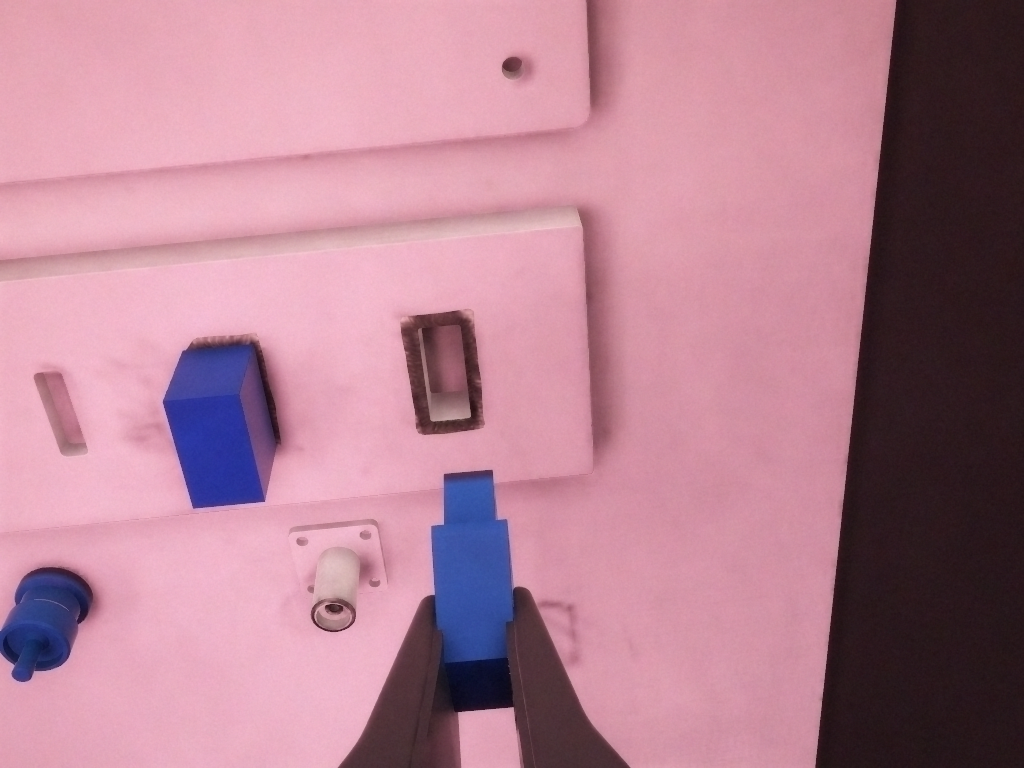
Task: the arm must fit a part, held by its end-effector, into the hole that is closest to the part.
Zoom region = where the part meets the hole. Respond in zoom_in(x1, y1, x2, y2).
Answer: zoom_in(200, 150, 750, 700)
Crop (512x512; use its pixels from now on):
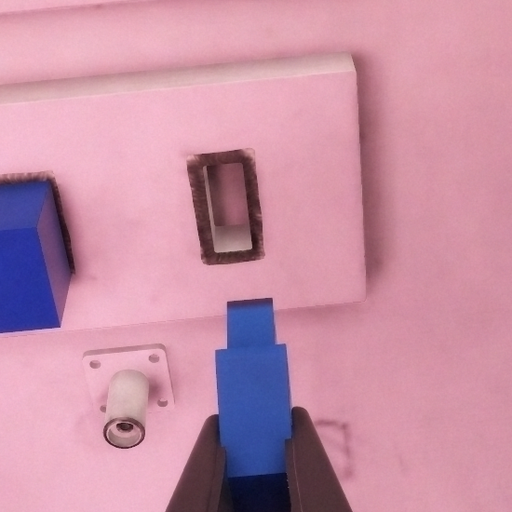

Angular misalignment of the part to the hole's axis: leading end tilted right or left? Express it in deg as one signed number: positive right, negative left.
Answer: 0

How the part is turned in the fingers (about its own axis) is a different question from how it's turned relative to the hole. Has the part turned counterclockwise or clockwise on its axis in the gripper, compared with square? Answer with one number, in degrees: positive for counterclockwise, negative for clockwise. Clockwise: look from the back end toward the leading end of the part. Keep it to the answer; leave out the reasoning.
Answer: -1

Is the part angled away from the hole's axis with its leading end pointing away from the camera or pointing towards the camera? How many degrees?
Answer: 7° towards

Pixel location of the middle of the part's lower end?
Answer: (255, 345)

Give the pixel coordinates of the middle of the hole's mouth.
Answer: (228, 210)

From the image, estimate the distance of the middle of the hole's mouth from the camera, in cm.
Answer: 18.7 cm

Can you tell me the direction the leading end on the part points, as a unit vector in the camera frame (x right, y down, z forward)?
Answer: [-0.06, -0.63, 0.78]

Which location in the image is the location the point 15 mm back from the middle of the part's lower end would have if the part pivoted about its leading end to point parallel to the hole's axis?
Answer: (259, 416)

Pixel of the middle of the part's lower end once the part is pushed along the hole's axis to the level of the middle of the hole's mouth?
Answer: (247, 193)
